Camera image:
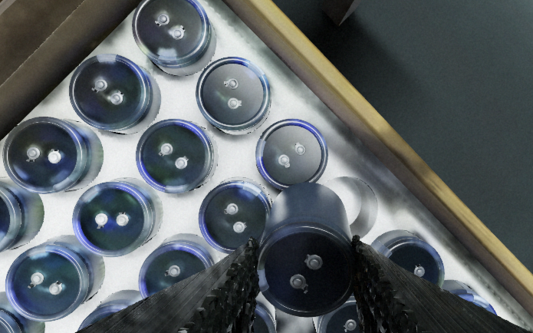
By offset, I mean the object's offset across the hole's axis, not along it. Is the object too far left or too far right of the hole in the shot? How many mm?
Left, 25 mm
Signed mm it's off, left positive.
25 mm
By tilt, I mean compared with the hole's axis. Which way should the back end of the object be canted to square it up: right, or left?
It should be canted right.
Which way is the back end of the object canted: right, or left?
It's canted left.
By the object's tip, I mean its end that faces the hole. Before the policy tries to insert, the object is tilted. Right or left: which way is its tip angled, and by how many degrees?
Right, 8 degrees
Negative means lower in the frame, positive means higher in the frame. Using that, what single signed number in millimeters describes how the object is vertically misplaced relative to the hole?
+1 mm
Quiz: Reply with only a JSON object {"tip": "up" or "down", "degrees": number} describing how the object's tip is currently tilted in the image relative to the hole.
{"tip": "up", "degrees": 13}
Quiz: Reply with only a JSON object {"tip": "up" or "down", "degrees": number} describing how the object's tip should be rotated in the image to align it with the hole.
{"tip": "down", "degrees": 13}
